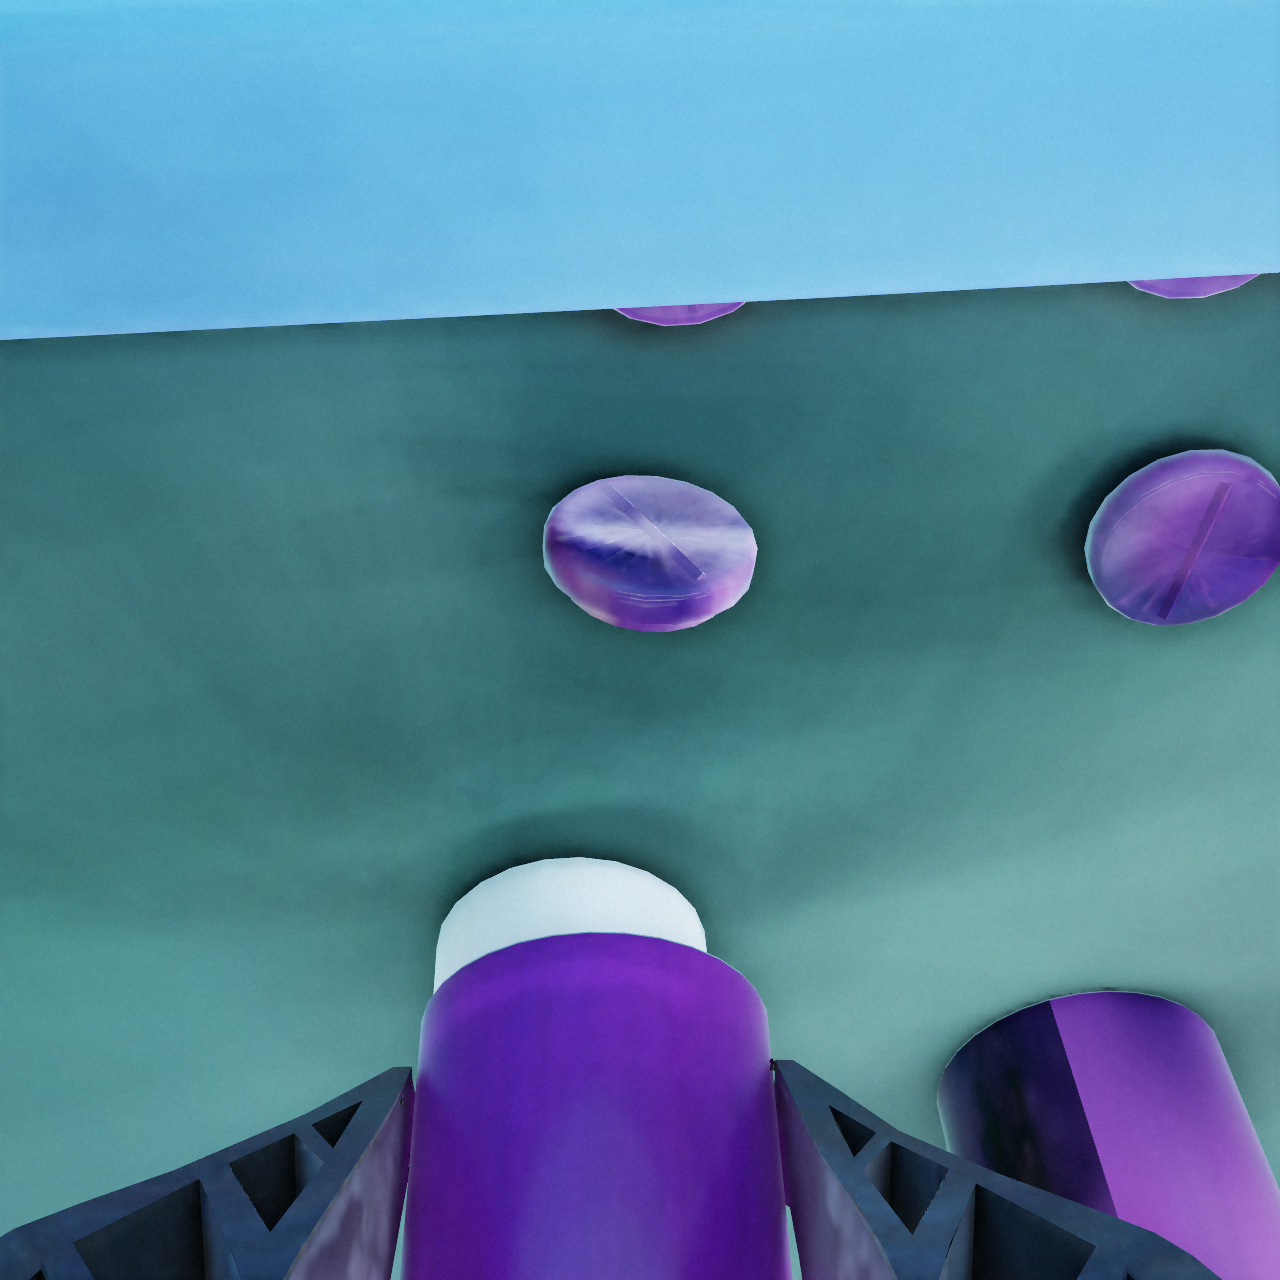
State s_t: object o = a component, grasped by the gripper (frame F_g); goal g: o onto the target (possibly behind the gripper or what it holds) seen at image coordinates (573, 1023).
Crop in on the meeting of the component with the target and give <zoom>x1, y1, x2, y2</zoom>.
<zoom>330, 570, 1040, 1280</zoom>
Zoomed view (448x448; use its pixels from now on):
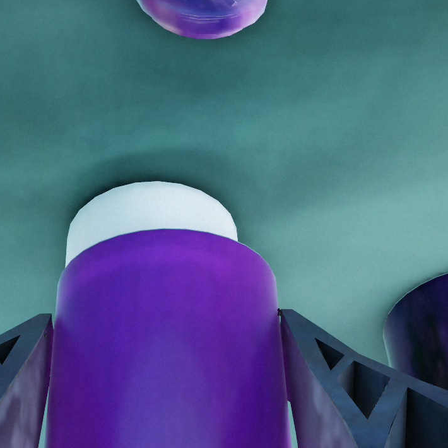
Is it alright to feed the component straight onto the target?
Not yet. Swing the component's tail end 6.0° toward the viewer, pivoting on its leading end. Shift the component 0.17 cm to the left and 0.30 cm away from the viewer. Then push it straight on.
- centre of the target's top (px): (153, 286)
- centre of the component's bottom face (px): (167, 289)
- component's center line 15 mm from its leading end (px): (168, 405)
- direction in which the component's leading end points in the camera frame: [-0.03, -0.71, 0.71]
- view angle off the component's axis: 59.4°
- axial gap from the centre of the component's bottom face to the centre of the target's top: 0.27 cm
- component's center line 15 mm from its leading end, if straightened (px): (171, 398)
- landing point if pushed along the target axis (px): (166, 271)
